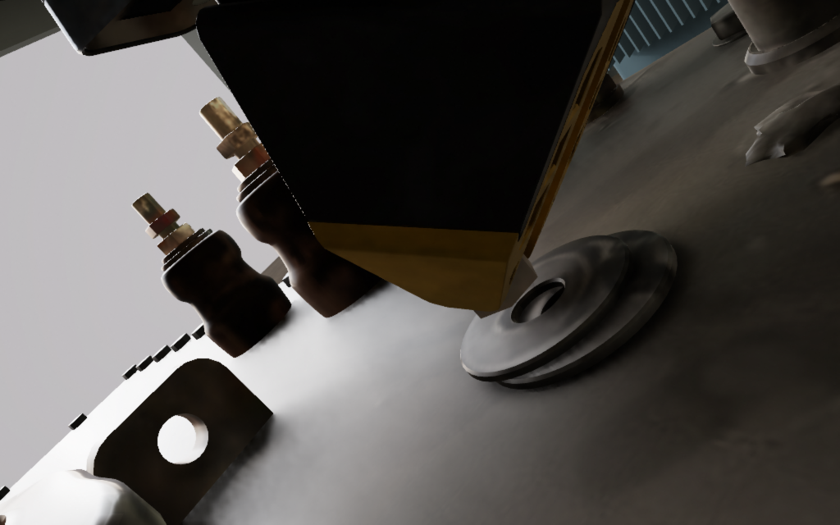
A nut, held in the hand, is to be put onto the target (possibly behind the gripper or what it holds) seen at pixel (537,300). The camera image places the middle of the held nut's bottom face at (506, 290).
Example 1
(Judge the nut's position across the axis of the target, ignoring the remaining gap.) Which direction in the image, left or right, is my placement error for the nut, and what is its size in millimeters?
Left, 3.9 mm
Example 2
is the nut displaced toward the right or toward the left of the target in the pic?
toward the left
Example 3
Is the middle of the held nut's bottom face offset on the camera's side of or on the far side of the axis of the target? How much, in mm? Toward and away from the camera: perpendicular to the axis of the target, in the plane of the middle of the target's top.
Far side, 2.8 mm
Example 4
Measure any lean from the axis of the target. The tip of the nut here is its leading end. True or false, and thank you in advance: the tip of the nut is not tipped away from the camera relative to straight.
False
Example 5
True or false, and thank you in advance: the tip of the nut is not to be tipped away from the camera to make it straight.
True
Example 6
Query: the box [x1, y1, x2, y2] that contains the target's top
[458, 233, 627, 374]
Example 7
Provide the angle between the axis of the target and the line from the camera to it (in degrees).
67°
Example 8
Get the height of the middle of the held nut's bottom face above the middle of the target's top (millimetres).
5.2 mm
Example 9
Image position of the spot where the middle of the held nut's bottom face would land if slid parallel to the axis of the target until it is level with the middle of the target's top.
(520, 307)
